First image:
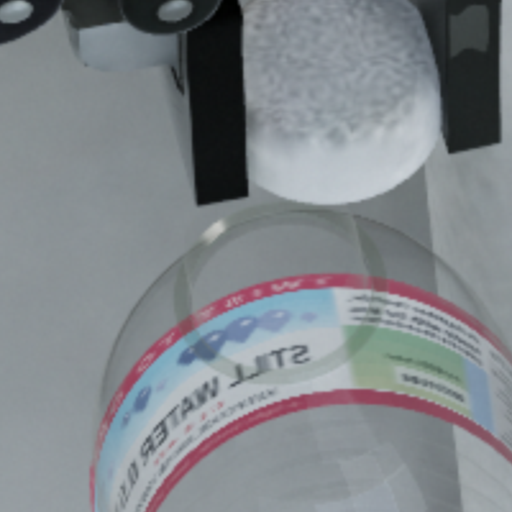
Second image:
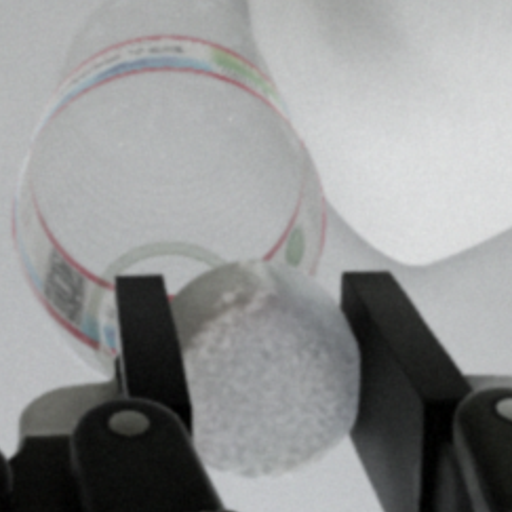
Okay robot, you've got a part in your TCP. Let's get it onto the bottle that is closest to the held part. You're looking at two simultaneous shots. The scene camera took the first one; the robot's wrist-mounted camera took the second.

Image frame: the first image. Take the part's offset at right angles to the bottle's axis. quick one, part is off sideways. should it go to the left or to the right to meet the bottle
to the left
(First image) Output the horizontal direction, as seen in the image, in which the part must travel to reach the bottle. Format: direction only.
left
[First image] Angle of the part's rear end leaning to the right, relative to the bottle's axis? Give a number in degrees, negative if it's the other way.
5
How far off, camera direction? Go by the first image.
8.1 mm too far from the camera.
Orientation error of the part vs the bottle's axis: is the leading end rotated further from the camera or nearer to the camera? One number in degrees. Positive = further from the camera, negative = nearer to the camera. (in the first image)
0
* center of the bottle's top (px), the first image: (270, 246)
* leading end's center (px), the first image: (328, 113)
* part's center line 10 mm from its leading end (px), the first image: (327, 65)
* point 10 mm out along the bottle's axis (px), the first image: (261, 203)
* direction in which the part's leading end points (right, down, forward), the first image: [0.06, 0.55, 0.84]
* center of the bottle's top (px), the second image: (171, 350)
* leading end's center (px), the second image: (249, 351)
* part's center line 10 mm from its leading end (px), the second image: (262, 386)
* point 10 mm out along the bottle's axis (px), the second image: (171, 381)
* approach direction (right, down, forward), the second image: [0.05, -0.22, 0.98]
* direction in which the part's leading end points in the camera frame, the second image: [-0.04, -0.21, 0.98]
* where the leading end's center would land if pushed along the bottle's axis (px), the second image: (242, 308)
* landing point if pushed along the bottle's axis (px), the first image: (340, 178)
